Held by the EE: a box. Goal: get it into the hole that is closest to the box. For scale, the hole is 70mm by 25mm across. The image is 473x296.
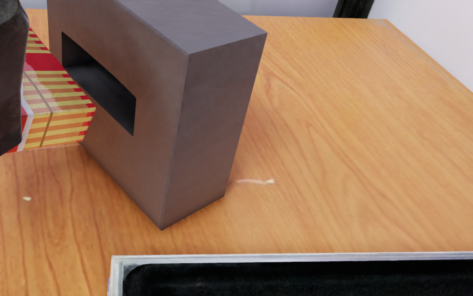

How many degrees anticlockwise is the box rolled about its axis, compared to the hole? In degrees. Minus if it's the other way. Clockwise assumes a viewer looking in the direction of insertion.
-8.8

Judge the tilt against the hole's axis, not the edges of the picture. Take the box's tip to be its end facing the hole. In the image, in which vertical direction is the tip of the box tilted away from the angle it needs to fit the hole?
Down

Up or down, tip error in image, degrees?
Down 10.4°

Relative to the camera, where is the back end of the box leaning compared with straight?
Toward the camera

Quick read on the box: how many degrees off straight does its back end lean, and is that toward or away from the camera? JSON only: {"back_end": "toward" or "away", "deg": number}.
{"back_end": "toward", "deg": 10.5}

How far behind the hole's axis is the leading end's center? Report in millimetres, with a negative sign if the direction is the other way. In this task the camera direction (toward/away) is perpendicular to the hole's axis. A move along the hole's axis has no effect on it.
-6.8

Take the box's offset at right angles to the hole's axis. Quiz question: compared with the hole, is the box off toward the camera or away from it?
Toward it

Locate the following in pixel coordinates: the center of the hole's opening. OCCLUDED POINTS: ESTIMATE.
[95, 81]

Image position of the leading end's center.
[54, 79]

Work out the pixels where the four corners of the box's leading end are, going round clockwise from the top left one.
[26, 20], [98, 107], [83, 141], [16, 54]

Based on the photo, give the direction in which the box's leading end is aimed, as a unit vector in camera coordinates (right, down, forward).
[0.61, -0.15, 0.78]

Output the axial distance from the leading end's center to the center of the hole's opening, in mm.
23.3 mm

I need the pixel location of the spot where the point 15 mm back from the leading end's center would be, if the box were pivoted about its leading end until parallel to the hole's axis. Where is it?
[23, 87]

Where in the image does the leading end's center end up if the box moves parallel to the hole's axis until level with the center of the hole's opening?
[97, 67]
